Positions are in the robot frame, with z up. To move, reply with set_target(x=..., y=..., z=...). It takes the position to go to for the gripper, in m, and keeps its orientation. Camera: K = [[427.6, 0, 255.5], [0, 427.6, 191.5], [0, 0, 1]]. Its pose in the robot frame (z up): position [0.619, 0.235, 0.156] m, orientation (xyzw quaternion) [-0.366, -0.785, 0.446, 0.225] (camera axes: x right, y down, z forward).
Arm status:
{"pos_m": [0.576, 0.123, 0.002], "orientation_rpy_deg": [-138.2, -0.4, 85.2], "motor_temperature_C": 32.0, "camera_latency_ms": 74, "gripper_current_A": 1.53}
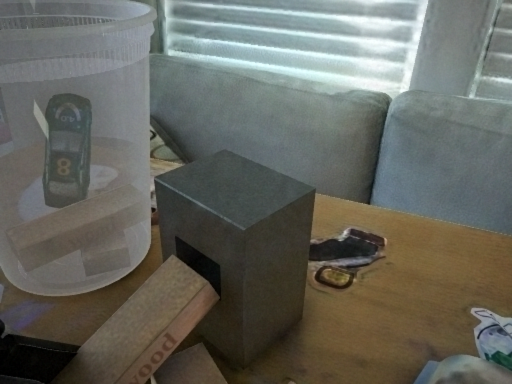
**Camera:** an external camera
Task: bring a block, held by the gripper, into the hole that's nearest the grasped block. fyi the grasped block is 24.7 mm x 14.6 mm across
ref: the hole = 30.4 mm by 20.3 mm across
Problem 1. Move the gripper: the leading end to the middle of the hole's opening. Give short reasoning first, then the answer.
Now at [0.576, 0.123, 0.002]
Move by [-0.005, -0.005, -0.001]
x: 0.576 - 0.005 = 0.571
y: 0.123 - 0.005 = 0.118
z: 0.002 - 0.001 = 0.001
Final answer: set_target(x=0.571, y=0.118, z=0.001)
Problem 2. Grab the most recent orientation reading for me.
[-138.2, -0.4, 85.2]
